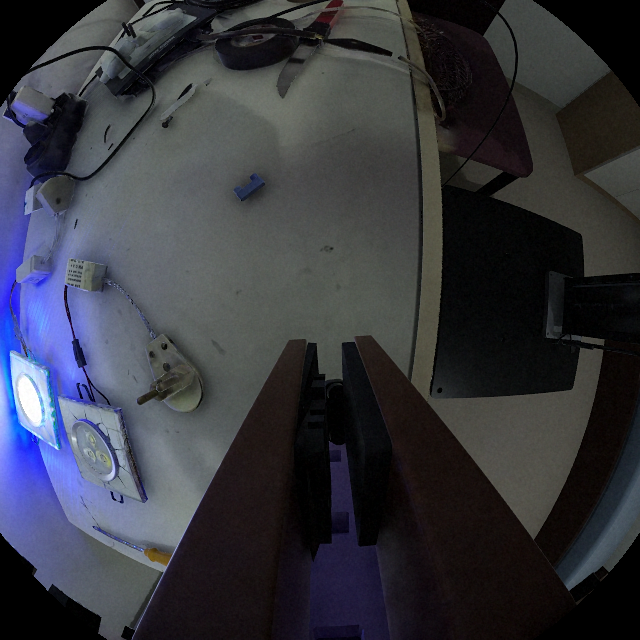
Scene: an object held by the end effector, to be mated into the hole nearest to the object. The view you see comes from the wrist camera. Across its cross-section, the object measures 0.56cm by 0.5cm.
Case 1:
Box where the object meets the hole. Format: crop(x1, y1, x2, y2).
crop(190, 310, 460, 580)
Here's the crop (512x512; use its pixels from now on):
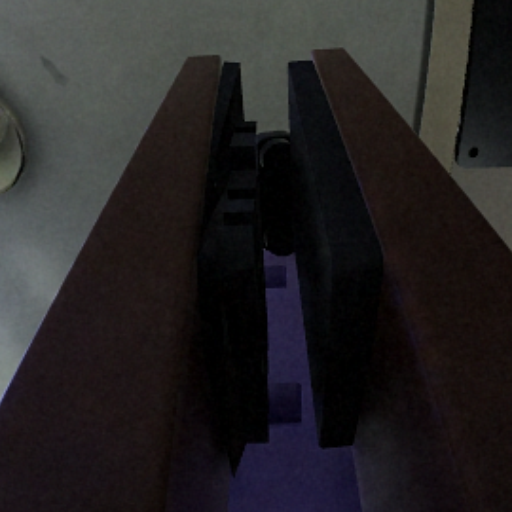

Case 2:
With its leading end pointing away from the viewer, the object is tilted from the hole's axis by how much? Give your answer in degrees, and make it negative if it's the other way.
+1

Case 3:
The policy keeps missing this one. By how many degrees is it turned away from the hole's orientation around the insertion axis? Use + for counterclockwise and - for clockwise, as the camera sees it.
11°

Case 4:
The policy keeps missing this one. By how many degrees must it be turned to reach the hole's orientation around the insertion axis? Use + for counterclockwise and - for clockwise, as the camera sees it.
-11°

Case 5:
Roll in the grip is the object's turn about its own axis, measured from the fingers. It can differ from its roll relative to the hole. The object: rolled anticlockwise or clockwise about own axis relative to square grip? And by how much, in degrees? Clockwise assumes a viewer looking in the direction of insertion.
11 degrees anticlockwise

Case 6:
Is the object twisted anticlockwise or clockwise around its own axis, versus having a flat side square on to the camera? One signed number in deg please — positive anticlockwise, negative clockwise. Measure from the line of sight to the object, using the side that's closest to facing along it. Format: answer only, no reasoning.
+13

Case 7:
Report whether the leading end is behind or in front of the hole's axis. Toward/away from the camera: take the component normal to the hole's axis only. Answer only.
in front

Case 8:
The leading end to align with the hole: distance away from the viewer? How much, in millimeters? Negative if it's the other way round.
+1.9

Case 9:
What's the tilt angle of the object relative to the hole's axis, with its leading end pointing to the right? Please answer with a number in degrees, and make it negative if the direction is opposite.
0
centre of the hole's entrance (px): (271, 403)
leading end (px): (280, 249)
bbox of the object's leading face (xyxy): [258, 239, 299, 260]
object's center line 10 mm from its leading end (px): (277, 185)
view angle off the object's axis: 60 degrees
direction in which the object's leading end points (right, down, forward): [0.05, 1.00, 0.06]
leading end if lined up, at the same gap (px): (264, 243)
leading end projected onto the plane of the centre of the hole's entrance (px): (284, 409)
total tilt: 1 degree
